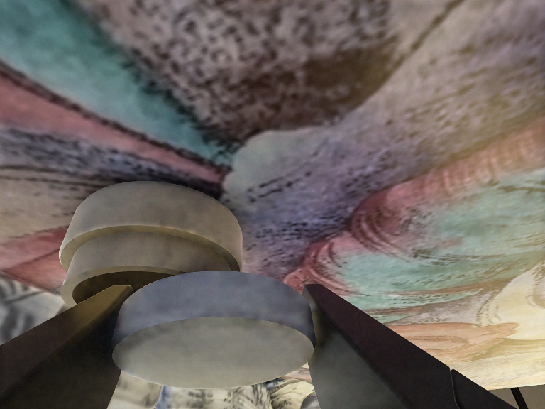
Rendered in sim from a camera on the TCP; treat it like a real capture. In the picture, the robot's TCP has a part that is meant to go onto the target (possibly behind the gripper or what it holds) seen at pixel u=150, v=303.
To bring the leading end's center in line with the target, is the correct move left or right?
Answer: Left
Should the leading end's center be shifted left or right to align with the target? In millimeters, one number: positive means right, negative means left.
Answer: -14.5
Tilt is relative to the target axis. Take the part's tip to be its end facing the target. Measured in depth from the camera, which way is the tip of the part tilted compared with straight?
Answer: Away from the camera
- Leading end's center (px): (219, 319)
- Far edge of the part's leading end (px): (209, 353)
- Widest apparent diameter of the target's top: 170 px
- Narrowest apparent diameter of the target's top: 62 px
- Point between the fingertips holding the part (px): (227, 296)
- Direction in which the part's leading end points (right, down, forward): [-0.07, -0.72, 0.69]
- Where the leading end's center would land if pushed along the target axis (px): (219, 303)
